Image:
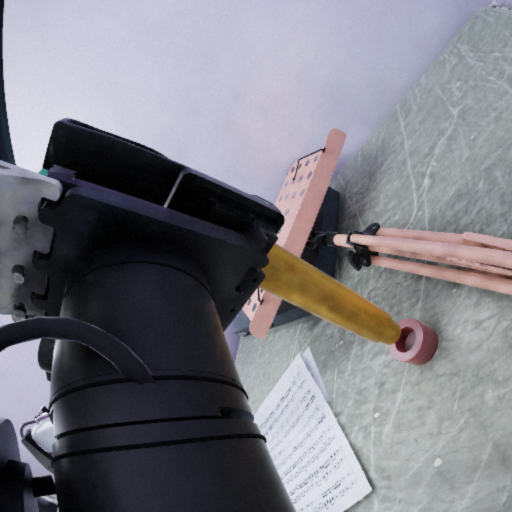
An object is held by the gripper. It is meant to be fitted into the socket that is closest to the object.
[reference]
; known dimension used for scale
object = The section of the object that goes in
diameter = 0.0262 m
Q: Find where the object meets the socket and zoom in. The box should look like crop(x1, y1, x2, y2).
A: crop(320, 250, 470, 400)
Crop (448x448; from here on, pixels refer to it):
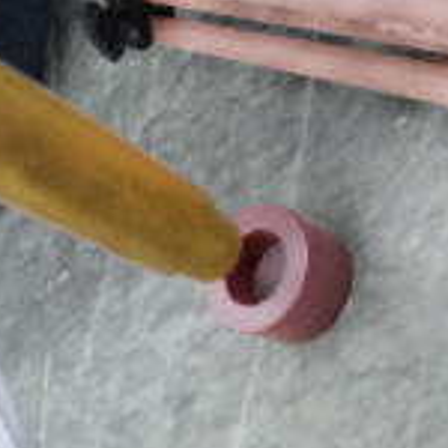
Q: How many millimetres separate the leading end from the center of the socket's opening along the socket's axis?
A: 29.2 mm
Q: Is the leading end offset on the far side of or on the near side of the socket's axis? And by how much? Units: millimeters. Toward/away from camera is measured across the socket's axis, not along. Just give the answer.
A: 4.7 mm to the near side
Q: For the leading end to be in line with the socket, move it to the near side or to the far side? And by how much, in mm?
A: 4.7 mm to the far side
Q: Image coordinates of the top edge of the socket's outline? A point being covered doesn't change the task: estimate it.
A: (267, 230)
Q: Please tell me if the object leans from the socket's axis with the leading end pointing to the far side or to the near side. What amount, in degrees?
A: 0.0°
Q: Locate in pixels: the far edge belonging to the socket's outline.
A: (227, 258)
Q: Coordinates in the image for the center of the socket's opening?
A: (254, 267)
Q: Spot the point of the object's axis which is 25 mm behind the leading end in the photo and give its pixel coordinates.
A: (169, 226)
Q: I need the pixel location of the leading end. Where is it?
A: (215, 250)
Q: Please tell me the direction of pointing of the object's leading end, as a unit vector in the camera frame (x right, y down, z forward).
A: [0.85, 0.47, 0.23]
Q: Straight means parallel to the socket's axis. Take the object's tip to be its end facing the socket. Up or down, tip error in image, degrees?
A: Down 5.8°
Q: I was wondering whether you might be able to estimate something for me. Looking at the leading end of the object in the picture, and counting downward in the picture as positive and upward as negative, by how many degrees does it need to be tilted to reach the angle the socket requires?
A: -5.8°
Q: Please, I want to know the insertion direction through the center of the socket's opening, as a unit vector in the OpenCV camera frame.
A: [0.89, 0.38, 0.24]
